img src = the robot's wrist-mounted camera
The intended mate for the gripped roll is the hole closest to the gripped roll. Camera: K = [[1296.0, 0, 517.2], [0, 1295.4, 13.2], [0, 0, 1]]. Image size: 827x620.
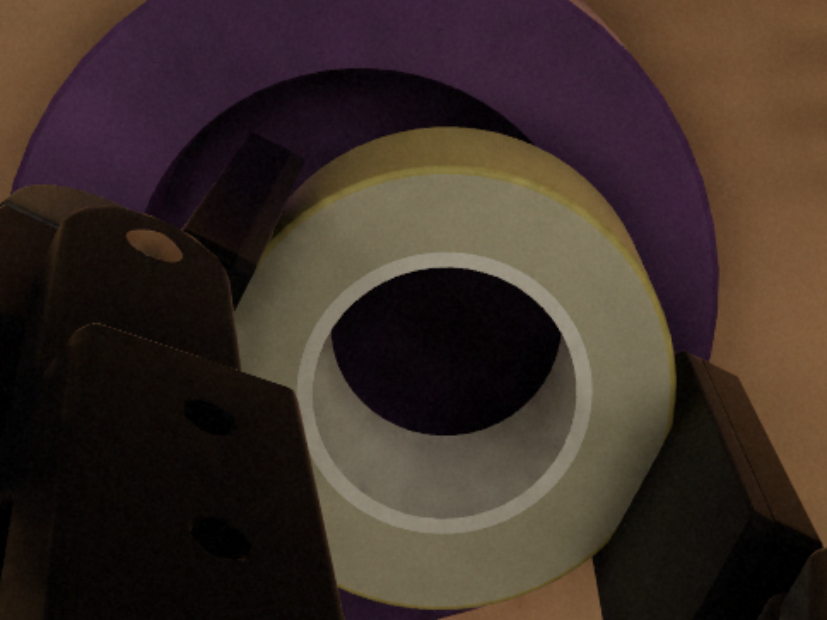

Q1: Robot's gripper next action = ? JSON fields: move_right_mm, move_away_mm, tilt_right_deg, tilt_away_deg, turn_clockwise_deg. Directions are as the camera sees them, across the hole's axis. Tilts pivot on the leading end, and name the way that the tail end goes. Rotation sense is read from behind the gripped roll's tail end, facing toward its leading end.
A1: {"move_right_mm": -9.7, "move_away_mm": -1.7, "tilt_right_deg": -1, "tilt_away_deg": 0, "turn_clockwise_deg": 0}
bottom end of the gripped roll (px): (446, 325)
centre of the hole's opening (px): (362, 294)
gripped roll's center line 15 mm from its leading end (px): (445, 381)
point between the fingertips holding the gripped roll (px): (453, 331)
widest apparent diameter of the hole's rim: 460 px
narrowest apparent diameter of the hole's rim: 440 px
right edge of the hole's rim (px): (588, 324)
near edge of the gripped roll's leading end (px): (475, 127)
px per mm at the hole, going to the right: 9.1
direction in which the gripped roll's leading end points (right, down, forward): [-0.05, -0.13, 0.99]
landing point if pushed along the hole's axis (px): (446, 320)
